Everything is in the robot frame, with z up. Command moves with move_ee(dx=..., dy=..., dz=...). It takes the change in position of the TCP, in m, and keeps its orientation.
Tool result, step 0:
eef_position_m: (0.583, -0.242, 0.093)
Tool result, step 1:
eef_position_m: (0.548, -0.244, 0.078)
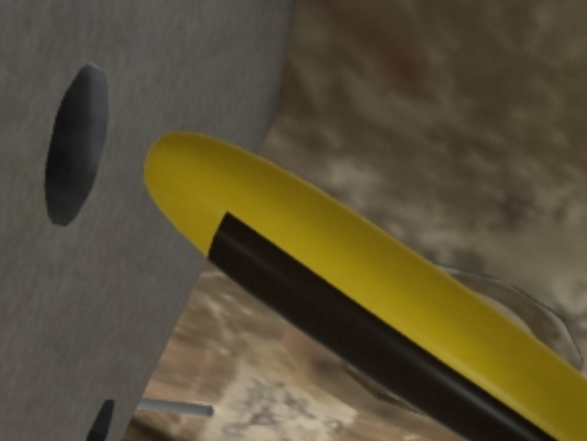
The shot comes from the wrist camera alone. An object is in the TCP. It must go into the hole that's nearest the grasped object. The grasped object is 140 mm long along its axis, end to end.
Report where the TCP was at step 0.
(0.583, -0.242, 0.093)

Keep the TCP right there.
move_ee(dx=0.000, dy=0.000, dz=0.000)
